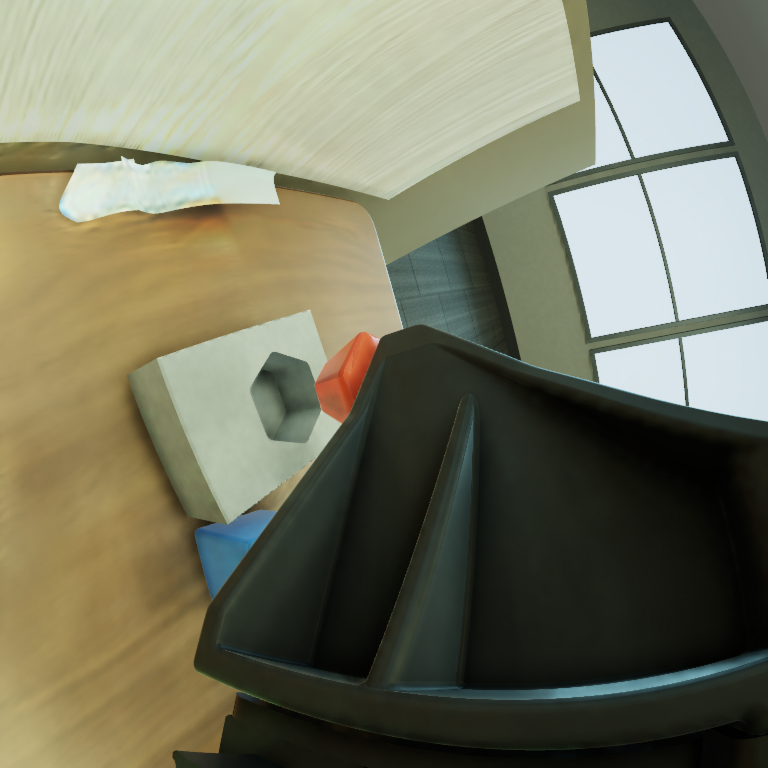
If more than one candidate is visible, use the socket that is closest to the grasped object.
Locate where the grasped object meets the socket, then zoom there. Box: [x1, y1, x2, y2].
[200, 340, 380, 520]
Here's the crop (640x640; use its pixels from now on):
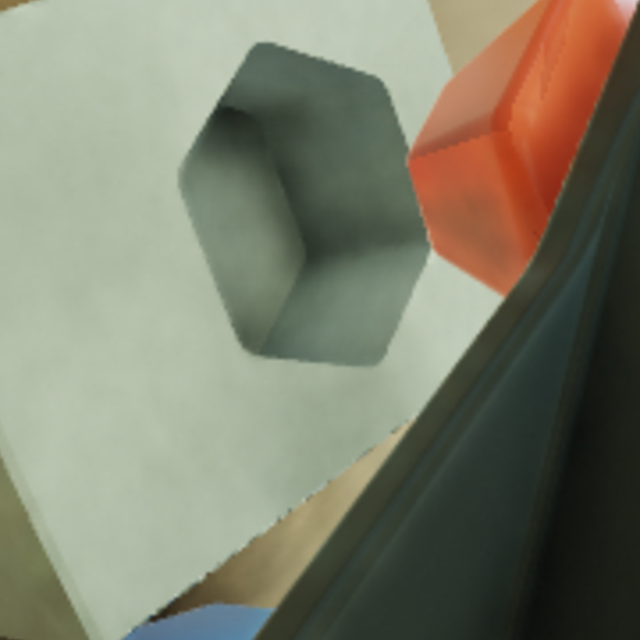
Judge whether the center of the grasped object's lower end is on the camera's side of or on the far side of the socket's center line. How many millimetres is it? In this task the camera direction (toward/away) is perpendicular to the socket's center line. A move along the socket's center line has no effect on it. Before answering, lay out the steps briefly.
Leading end at (469, 176), socket at (317, 207)
Gap along the axis ≈ 20.5 mm
Pushed straight in, it lands at (297, 210)
Its miss has a component of 20.2 px towards the camera
Scale that way ≈ 8.13 px/mm
Offset = 20.2 / 8.13 = 2.5 mm
=> camera's side, 2.5 mm
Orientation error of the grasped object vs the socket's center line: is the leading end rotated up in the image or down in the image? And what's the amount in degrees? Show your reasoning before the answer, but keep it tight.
Leading end at (469, 176)
10 mm back along its center line: (572, 167)
If it were straight, that would be at (570, 156)
The difference has a component of 11.7 px down in the image
At about 13.38 px/mm, that's 11.7 / 13.38 = 0.9 mm
Its tail end leans asin(0.9 / 10) = 5° that way, so its leading end points up in the image
=> up, 5°
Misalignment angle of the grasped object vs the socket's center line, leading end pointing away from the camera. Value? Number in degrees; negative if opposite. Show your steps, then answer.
Leading end at (469, 176)
10 mm back along its center line: (572, 167)
If it were straight, that would be at (570, 156)
The difference has a component of 0.3 px away from the camera
At about 7.86 px/mm, that's 0.3 / 7.86 = 0.0 mm
Its tail end leans asin(0.0 / 10) = 0° that way
=> 0
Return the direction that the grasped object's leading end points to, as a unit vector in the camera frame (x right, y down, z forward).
[-0.84, 0.07, 0.53]
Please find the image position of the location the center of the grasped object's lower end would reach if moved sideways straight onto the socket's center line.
(489, 173)
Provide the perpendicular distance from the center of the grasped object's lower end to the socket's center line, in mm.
2.5 mm
